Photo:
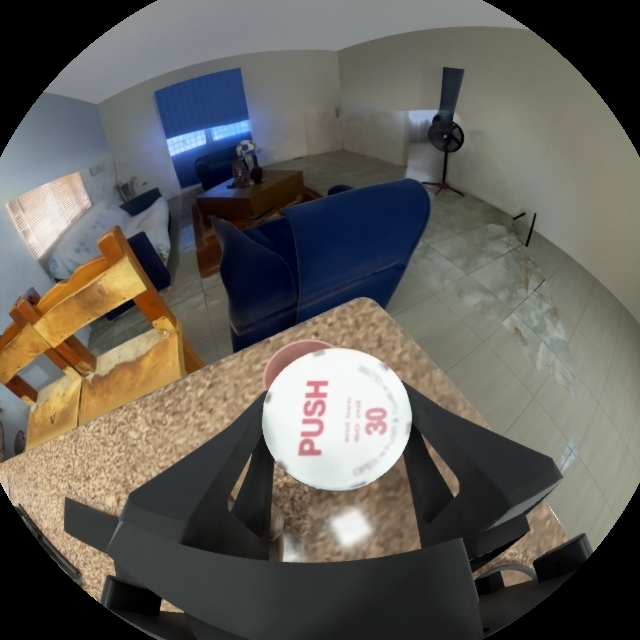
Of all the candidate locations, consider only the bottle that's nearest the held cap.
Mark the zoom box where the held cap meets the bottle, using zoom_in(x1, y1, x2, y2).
zoom_in(130, 260, 490, 620)
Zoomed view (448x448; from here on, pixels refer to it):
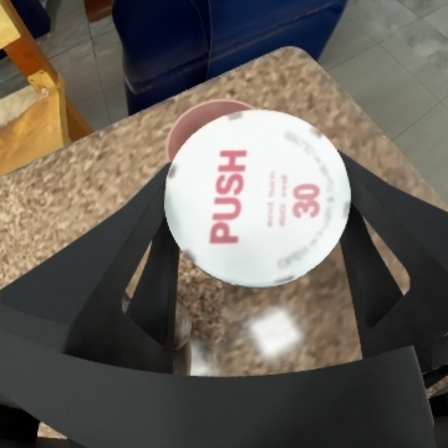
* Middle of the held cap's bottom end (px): (257, 201)
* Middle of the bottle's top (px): (219, 143)
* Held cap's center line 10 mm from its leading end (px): (257, 194)
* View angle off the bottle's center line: 30 degrees
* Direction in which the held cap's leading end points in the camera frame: [0.07, 0.60, 0.80]
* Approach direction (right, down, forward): [0.09, 0.66, 0.75]
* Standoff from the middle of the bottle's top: 19 mm
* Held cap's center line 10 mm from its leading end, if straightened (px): (256, 192)
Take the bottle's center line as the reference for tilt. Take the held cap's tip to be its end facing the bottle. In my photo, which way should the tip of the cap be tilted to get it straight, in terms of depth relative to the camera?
Toward the camera
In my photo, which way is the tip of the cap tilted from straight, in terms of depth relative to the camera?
Away from the camera
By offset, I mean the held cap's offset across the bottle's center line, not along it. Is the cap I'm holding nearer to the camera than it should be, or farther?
It's nearer than it should be.
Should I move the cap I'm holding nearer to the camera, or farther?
I should move it farther.
